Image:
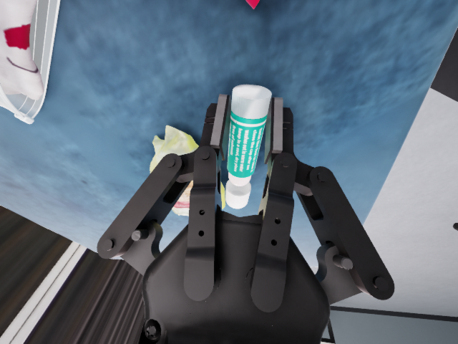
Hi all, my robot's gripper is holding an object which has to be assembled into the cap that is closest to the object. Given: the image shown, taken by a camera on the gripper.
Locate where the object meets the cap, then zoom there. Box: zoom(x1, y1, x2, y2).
zoom(190, 90, 300, 200)
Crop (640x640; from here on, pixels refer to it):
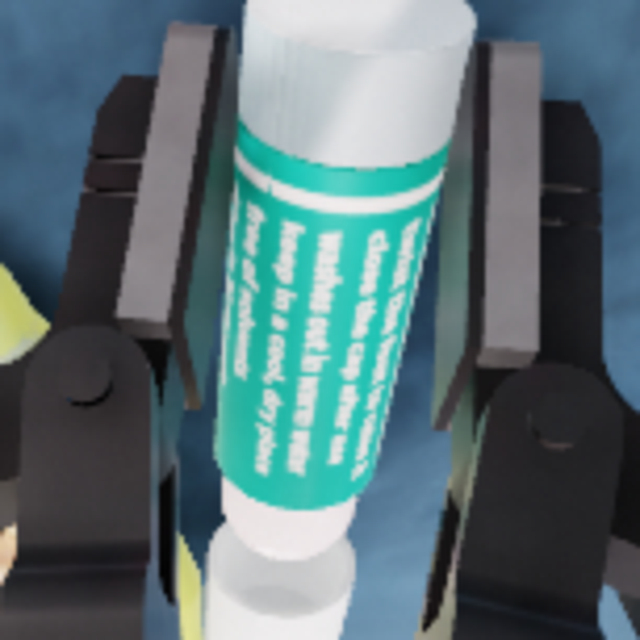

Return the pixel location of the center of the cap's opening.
x=282, y=557

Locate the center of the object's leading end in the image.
x=285, y=518

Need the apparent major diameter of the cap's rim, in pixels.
127 px

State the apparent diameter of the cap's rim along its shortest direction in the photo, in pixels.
97 px

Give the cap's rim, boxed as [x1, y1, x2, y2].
[218, 510, 345, 609]

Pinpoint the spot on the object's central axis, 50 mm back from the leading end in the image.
x=321, y=276

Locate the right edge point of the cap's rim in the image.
x=346, y=566

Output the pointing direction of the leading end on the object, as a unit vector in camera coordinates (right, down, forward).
[-0.06, 0.70, 0.72]

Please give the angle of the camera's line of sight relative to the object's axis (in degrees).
42°

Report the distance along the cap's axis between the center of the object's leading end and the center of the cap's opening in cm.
0.82 cm

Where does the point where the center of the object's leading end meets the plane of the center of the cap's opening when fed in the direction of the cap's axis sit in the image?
x=281, y=549

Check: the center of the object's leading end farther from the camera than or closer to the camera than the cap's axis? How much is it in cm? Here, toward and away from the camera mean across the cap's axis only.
Farther, 0.19 cm

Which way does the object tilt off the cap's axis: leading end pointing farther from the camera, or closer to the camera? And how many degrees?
0°

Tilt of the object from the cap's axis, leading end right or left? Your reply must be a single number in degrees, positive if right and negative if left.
-1
